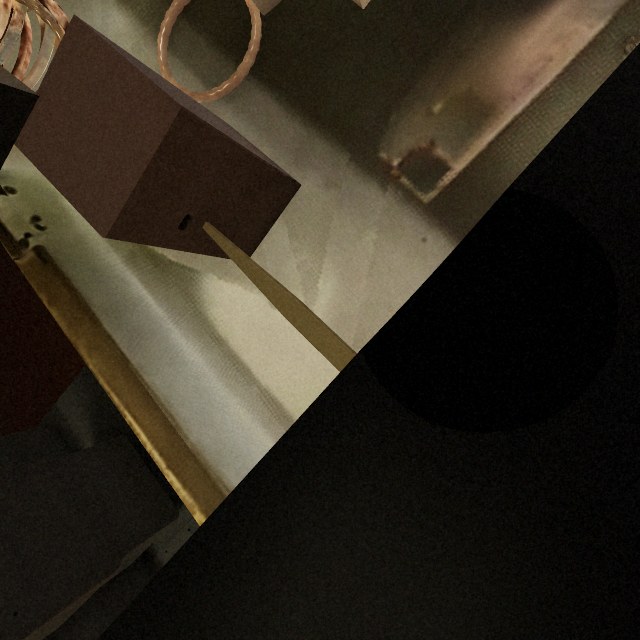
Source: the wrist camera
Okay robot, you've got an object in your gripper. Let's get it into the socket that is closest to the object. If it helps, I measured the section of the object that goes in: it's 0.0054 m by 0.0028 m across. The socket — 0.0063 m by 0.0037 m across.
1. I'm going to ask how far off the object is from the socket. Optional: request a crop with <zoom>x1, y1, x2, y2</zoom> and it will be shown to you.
<zoom>170, 150, 300, 280</zoom>
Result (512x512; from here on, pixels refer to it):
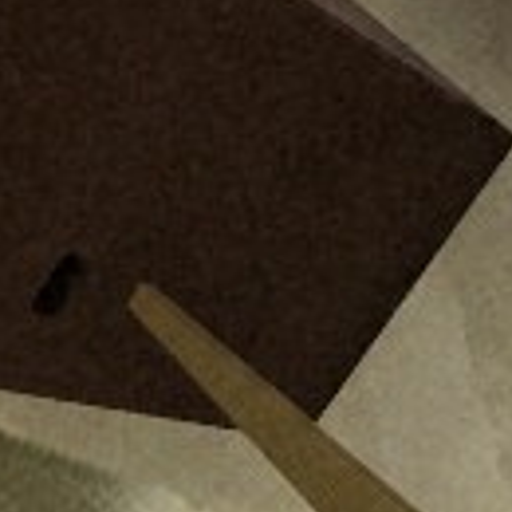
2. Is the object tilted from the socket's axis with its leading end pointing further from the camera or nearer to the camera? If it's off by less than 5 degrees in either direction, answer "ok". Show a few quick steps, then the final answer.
Leading end at (140,295)
20 mm back along its center line: (298,448)
If it were straight, that would be at (298,445)
The difference has a component of 1.8 px further from the camera
At about 5.7 px/mm, that's 1.8 / 5.7 = 0.3 mm
Its tail end leans asin(0.3 / 20) = 1° that way, so its leading end points nearer to the camera
So: ok
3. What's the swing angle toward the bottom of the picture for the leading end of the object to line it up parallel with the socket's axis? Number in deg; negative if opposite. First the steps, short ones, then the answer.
Leading end at (140,295)
20 mm back along its center line: (298,448)
If it were straight, that would be at (298,445)
The difference has a component of 2.1 px toward the bottom of the picture
At about 12.35 px/mm, that's 2.1 / 12.35 = 0.2 mm
Its tail end leans asin(0.2 / 20) = 1° that way, so its leading end points toward the top of the picture
So: 1
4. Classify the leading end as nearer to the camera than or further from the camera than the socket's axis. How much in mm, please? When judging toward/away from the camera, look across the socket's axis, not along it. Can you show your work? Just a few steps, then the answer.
Leading end at (140,295), socket at (60,285)
Gap along the axis ≈ 8.4 mm
Pushed straight in, it lands at (77,236)
Its miss has a component of 22.8 px nearer to the camera
Scale that way ≈ 7.41 px/mm
Offset = 22.8 / 7.41 = 3.1 mm
So: Nearer, 3.1 mm
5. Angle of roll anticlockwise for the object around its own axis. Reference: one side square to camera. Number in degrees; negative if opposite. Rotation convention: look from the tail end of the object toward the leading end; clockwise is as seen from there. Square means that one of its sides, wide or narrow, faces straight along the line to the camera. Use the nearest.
19
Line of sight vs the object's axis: 57 degrees
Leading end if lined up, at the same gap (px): (122,344)
